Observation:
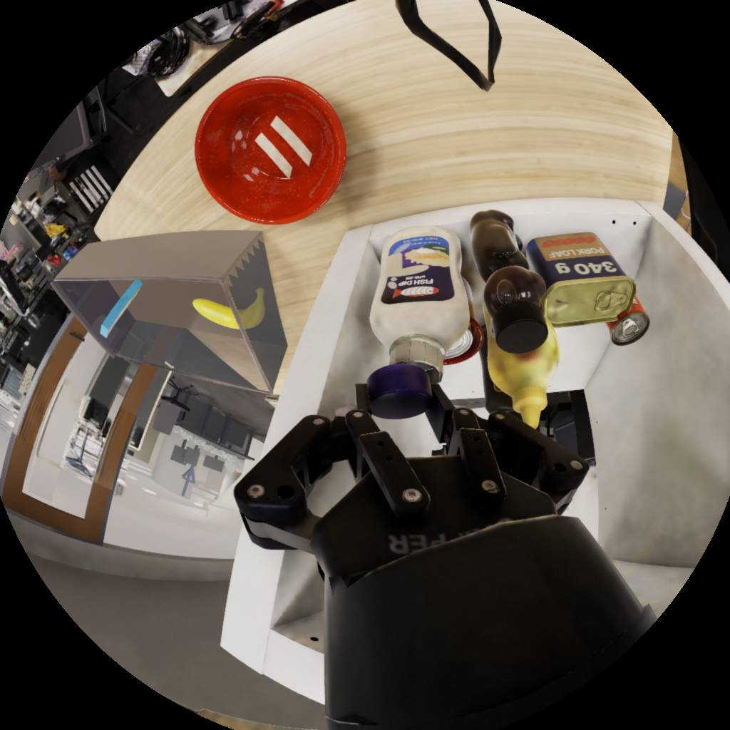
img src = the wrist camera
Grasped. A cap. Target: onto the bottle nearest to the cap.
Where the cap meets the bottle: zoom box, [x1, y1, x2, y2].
[340, 320, 490, 470]
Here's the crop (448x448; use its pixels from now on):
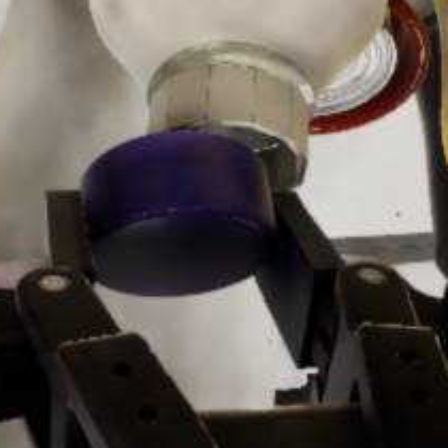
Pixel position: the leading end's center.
(171, 184)
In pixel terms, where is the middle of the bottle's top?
(225, 166)
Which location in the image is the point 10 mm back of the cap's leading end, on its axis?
(176, 226)
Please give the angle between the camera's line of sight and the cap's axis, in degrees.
59.8
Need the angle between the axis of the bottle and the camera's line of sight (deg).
59.4
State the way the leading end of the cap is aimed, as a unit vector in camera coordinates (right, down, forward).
[-0.03, -0.83, 0.56]
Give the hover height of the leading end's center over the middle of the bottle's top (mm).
7.2
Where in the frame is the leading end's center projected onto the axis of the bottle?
(223, 195)
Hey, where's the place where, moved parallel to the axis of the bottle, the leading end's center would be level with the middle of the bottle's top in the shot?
(174, 155)
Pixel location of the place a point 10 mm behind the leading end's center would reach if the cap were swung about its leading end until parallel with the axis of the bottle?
(166, 227)
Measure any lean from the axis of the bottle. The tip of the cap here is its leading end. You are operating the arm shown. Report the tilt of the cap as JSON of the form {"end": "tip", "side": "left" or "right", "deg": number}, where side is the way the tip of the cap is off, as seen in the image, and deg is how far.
{"end": "tip", "side": "left", "deg": 10.9}
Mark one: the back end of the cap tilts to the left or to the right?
right
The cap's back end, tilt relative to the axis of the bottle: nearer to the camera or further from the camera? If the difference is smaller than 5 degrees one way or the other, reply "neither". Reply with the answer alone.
neither
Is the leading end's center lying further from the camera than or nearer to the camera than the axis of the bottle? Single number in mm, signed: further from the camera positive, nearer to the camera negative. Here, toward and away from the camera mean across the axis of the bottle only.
-2.8
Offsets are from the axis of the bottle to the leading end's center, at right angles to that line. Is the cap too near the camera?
Yes
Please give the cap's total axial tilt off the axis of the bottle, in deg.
11.0
